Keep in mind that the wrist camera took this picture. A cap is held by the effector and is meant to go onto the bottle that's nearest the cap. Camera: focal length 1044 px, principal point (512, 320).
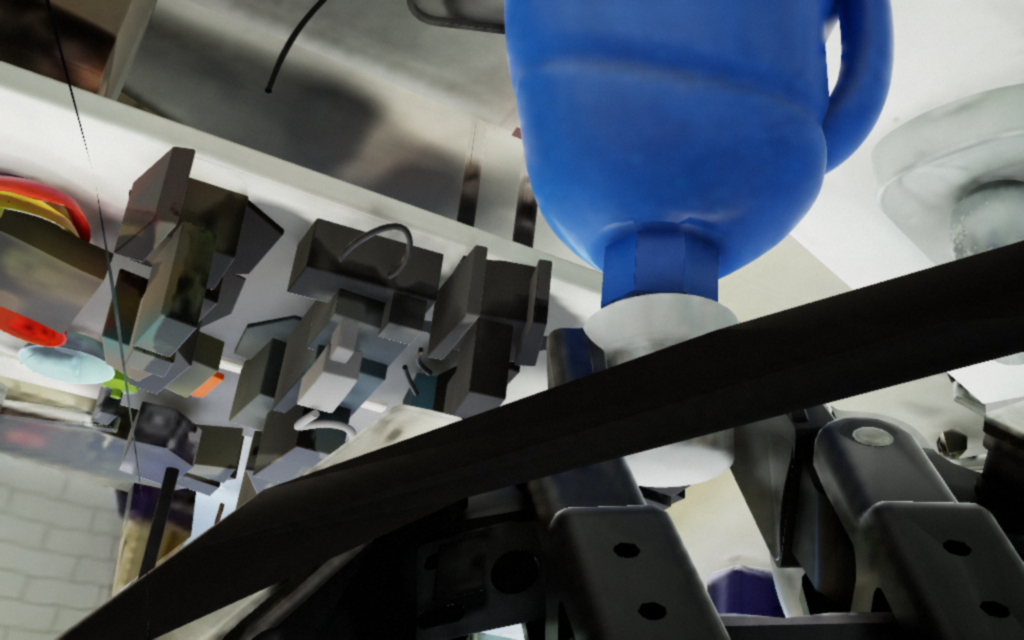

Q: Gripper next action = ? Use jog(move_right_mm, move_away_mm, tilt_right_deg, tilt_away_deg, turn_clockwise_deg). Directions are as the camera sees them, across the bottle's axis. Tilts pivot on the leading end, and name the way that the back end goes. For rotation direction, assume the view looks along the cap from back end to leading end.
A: jog(-0.2, 2.4, -6, 0, 0)
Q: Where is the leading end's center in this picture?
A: (659, 329)
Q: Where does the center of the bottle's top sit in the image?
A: (658, 318)
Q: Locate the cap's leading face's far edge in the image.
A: (658, 363)
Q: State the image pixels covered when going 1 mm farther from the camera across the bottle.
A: 2.9
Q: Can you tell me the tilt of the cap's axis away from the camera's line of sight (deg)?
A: 63
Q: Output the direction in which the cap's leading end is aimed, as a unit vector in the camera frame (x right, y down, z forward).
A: [-0.01, -0.88, 0.47]
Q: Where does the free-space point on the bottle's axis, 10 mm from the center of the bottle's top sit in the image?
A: (656, 374)
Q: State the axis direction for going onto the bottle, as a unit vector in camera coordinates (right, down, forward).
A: [0.10, -0.88, 0.46]
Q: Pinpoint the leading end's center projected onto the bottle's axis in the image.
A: (658, 335)
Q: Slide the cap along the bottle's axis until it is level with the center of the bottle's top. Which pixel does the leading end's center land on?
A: (660, 311)
